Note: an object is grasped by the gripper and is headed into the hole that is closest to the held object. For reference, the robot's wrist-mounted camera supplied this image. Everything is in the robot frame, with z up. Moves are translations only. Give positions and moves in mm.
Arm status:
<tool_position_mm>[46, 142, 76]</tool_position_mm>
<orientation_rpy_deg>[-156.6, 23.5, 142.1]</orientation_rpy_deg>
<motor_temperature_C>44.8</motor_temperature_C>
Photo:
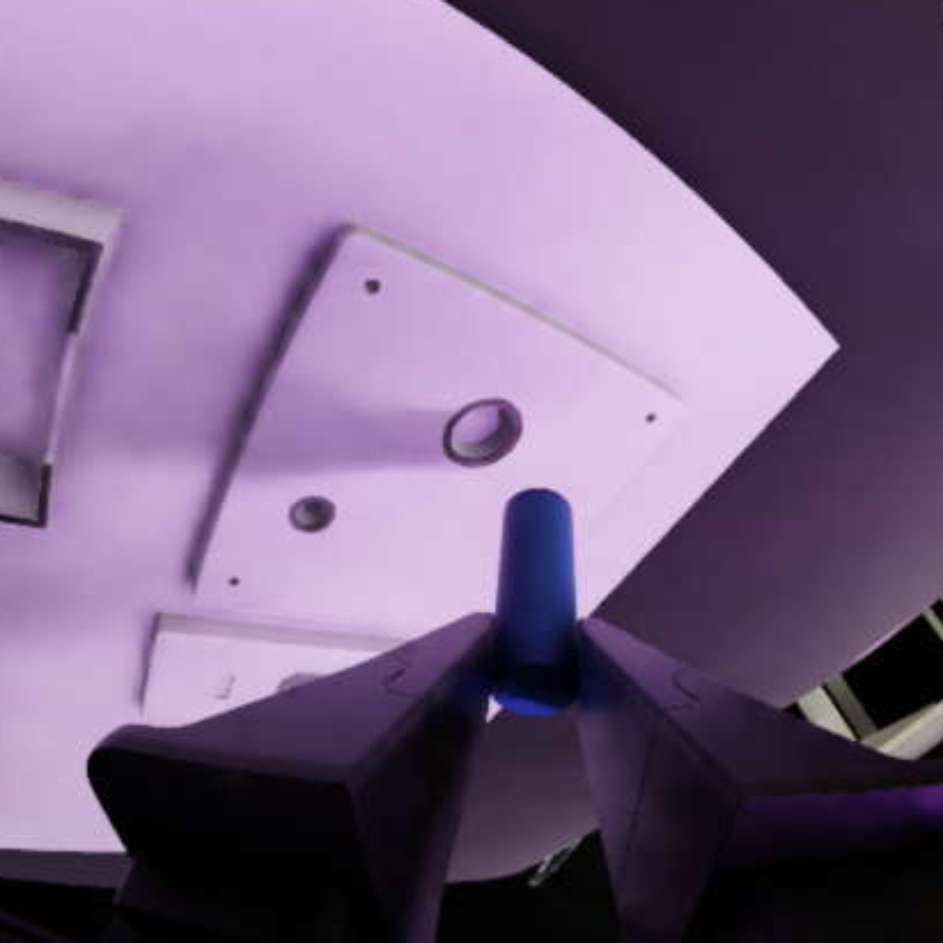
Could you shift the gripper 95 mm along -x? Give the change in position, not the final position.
[-95, 0, 0]

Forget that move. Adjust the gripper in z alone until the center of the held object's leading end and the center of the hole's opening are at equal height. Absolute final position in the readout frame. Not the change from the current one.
[46, 142, 47]
